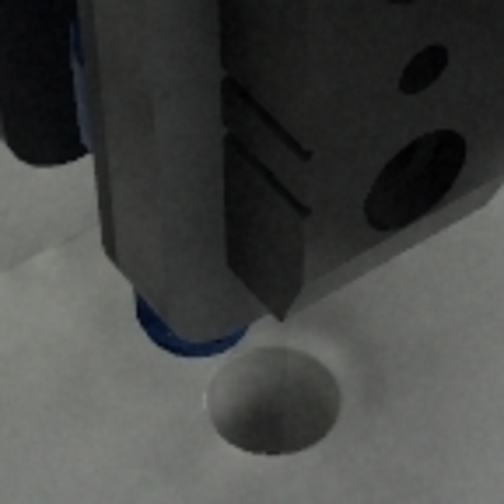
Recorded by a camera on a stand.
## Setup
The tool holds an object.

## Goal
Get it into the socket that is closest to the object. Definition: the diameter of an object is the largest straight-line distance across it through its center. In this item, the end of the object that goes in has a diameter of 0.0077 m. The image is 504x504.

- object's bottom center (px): x=194, y=311
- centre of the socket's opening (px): x=272, y=398
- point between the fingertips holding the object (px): x=207, y=71
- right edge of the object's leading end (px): x=254, y=309
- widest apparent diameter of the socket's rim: 131 px
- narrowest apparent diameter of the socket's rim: 106 px
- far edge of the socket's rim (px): x=270, y=345
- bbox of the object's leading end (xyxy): [136, 266, 253, 358]
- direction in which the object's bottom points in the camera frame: [0.10, 0.59, 0.80]
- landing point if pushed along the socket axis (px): x=197, y=382

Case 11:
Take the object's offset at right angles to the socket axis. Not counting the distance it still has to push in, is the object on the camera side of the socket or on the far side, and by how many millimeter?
On the far side, 1.5 mm.

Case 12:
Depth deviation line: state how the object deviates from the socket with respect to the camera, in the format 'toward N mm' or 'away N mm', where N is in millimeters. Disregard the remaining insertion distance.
away 1.5 mm
